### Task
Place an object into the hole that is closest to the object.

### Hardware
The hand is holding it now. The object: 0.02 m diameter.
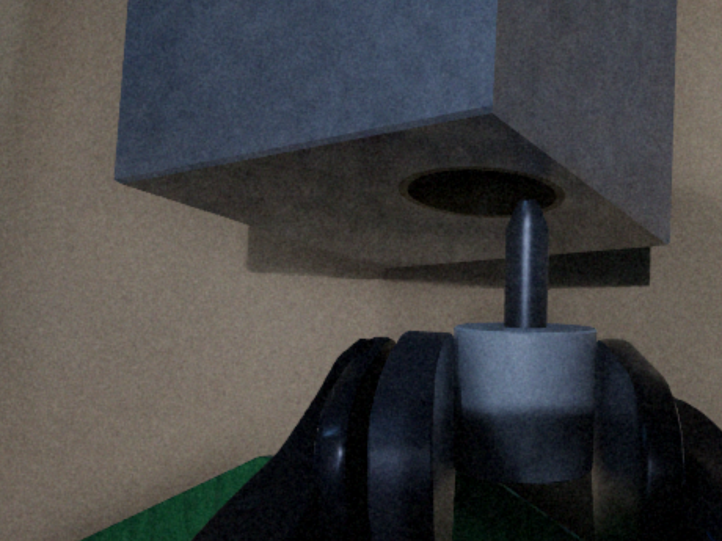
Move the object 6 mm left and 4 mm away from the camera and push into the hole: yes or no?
No. Tilt the object's back end 12° toward the camera, pivoting on its leading end. Then make that move, and guide it straight in.
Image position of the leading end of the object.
[528, 199]
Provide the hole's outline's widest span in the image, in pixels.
149 px
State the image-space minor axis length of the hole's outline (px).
45 px
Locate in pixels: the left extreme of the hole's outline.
[407, 191]
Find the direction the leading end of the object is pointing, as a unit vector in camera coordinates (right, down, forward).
[0.02, -0.99, -0.14]
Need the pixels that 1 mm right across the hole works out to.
7.1
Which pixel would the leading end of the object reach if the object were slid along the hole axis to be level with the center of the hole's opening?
[528, 188]
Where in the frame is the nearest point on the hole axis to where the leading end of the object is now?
[481, 205]
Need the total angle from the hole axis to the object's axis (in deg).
12°
